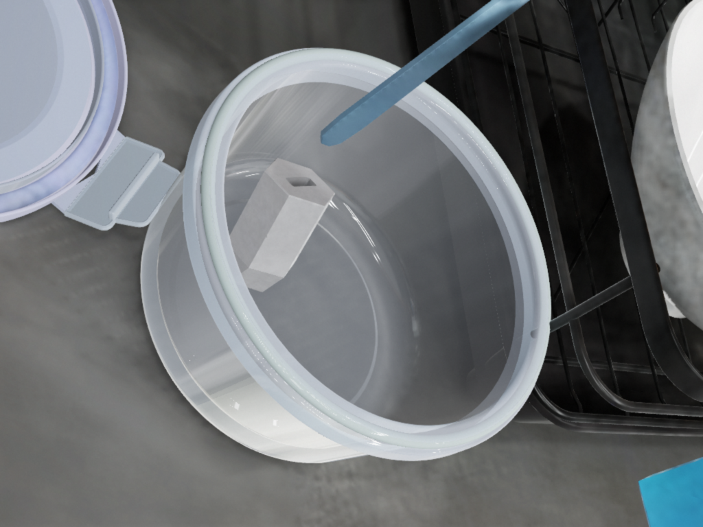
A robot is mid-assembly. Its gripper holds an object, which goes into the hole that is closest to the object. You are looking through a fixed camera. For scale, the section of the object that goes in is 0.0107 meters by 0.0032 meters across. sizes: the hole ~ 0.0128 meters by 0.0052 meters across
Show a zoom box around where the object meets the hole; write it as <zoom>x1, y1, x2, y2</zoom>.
<zoom>230, 20, 440, 230</zoom>
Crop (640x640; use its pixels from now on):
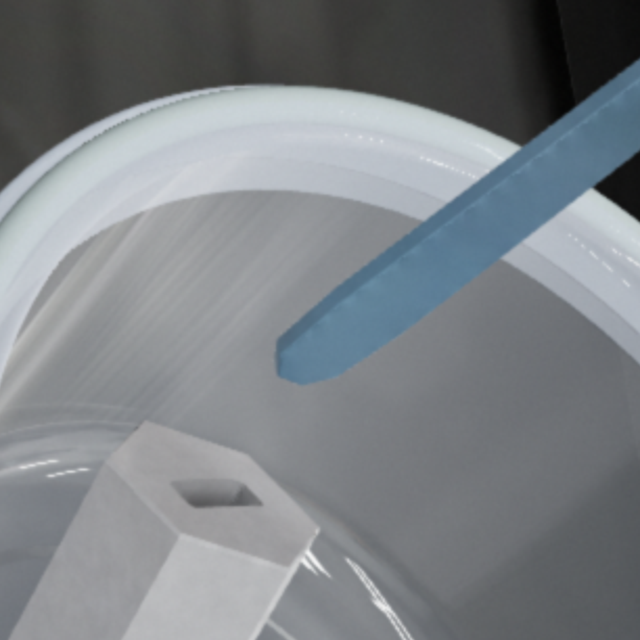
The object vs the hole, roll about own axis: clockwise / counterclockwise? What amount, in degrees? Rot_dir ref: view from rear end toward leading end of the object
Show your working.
Across its leading end, its midline runs from (283, 364) to (288, 383)
Matched to the hole, that would run from (281, 364) to (290, 383)
So it's rolled about 16° clockwise
So: 16 degrees clockwise
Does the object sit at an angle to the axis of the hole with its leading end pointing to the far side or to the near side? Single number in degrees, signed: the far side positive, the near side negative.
7
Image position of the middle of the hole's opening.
(215, 492)
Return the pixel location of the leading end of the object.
(286, 373)
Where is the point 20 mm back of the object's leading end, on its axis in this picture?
(411, 273)
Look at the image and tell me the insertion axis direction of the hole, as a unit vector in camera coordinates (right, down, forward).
[-0.47, 0.76, 0.46]
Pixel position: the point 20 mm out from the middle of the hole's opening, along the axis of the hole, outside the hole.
(294, 352)
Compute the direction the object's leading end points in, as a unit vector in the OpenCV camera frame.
[-0.70, 0.50, 0.51]
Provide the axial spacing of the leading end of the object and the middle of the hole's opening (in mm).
17.3
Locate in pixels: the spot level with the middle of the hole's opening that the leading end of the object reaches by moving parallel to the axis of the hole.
(218, 494)
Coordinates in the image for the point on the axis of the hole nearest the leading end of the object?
(283, 372)
